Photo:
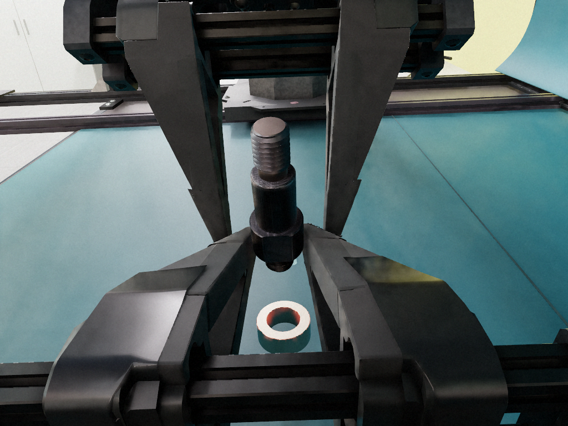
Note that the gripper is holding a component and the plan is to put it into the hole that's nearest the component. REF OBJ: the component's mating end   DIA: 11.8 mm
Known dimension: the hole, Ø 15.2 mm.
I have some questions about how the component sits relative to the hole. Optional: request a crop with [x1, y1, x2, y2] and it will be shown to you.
[160, 110, 390, 340]
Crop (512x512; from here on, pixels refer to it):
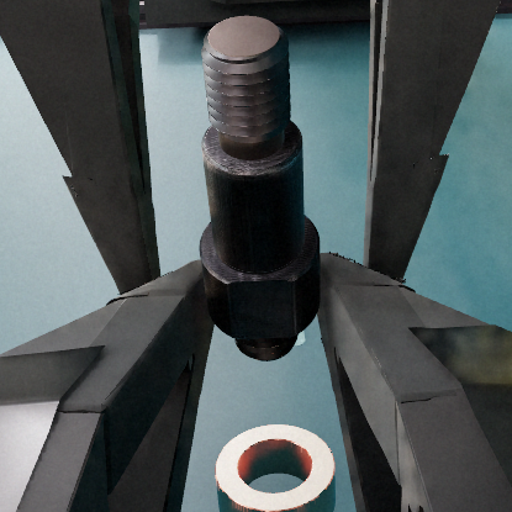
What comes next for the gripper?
Tilt the component's rear end 16 deg away from the camera, pivoting on its leading end. Move the component 2.4 mm away from the camera. Then push it straight in.
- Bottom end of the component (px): [265, 339]
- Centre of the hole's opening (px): [274, 465]
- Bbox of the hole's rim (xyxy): [237, 439, 311, 492]
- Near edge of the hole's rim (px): [276, 493]
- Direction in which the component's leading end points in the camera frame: [0.04, 0.70, 0.72]
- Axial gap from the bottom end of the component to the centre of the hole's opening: 34.3 mm
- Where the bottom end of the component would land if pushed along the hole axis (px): [274, 473]
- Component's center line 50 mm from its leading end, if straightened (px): [249, 85]
